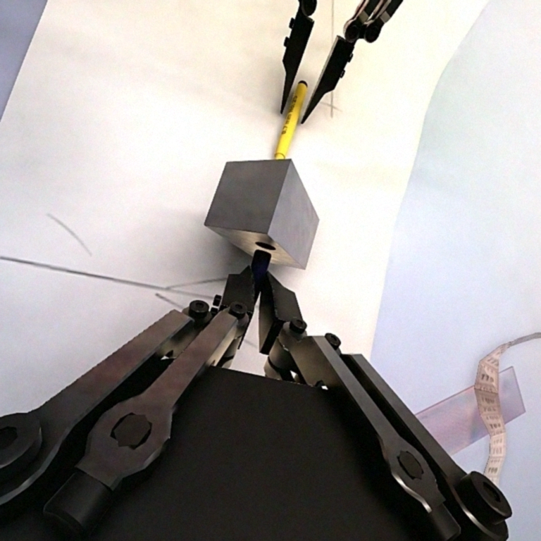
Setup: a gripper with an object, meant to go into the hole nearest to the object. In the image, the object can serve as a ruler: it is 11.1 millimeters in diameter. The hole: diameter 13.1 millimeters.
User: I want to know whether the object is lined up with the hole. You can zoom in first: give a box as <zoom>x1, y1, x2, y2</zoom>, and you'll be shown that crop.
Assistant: <zoom>200, 210, 300, 310</zoom>
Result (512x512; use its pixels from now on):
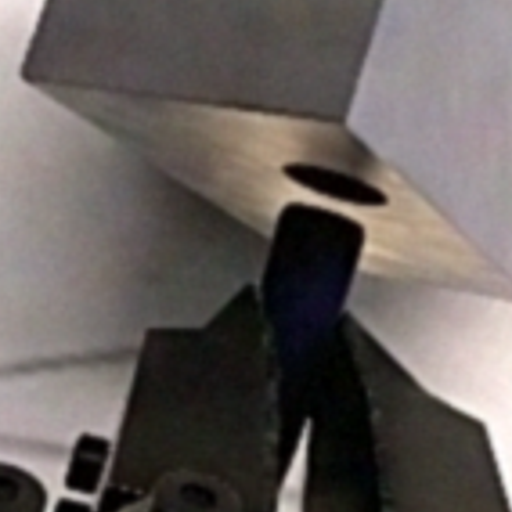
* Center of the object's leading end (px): [325, 217]
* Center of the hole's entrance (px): [335, 185]
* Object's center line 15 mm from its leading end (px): [290, 332]
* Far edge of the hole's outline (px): [331, 197]
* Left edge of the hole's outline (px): [281, 168]
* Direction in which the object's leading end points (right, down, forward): [0.28, -0.95, 0.13]
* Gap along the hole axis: 2.4 mm
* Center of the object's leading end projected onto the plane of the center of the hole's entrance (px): [330, 199]
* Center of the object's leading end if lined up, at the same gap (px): [329, 204]
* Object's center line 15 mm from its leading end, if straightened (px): [288, 332]

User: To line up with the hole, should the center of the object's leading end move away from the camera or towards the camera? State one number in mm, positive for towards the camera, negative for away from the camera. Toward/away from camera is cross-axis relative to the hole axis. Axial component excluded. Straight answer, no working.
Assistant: 7.6

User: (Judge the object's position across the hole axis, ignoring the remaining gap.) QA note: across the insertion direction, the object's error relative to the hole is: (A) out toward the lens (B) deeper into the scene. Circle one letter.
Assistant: B

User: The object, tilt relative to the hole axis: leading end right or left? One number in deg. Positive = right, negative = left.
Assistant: -1

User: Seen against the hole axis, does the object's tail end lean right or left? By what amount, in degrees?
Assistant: Right, 1°

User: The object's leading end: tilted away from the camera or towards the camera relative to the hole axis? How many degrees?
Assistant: 0°

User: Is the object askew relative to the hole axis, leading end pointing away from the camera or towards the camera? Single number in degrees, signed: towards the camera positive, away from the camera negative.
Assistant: 0
